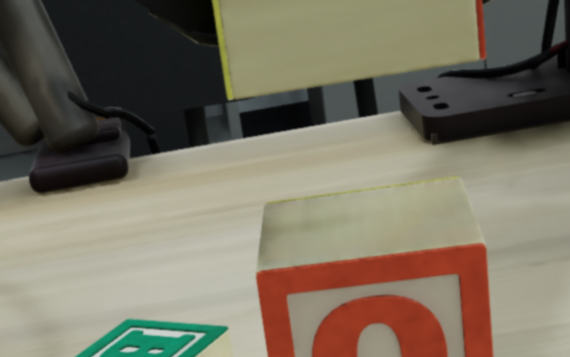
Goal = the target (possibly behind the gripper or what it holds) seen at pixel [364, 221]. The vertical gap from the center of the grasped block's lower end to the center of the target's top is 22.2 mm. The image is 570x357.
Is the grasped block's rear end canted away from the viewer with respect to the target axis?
yes
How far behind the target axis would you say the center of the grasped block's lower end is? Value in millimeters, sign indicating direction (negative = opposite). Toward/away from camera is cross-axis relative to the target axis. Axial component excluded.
-3.1
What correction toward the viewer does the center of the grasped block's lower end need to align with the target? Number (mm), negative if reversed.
-3.1
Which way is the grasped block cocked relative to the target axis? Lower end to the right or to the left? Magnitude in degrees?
0°
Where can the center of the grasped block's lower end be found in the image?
[352, 61]
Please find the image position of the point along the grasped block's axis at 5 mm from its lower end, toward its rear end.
[347, 21]
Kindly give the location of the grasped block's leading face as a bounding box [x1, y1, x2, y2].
[227, 26, 486, 101]
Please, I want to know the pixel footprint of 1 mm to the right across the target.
7.4
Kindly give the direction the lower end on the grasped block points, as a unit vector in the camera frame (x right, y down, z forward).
[0.18, 0.91, 0.38]
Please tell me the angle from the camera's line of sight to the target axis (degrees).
72°
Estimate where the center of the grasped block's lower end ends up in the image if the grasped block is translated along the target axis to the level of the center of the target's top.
[370, 227]
